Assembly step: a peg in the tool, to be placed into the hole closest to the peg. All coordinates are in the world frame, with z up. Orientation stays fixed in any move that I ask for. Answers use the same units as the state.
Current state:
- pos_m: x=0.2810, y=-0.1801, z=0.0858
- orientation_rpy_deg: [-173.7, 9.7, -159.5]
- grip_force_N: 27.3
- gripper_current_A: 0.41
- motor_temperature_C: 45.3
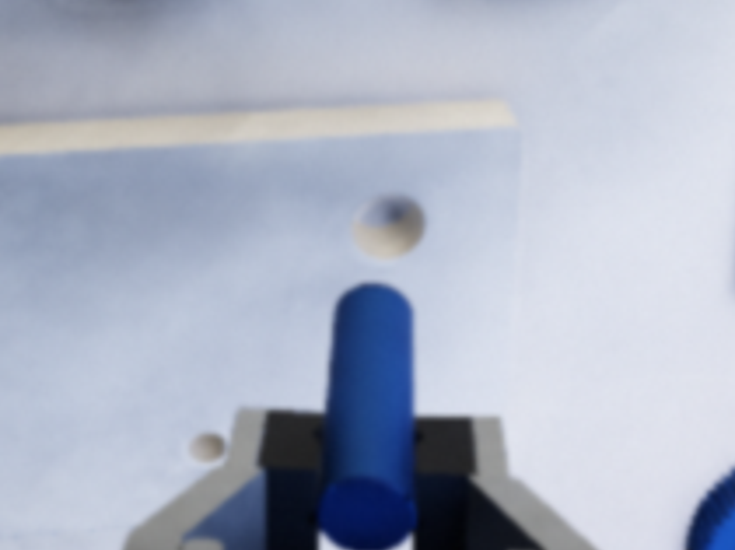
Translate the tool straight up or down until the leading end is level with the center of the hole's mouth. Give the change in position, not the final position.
x=0.0000, y=0.0000, z=-0.0397
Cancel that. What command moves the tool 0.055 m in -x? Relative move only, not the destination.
x=-0.0550, y=0.0000, z=0.0000
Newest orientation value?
[-173.7, 9.7, -159.5]
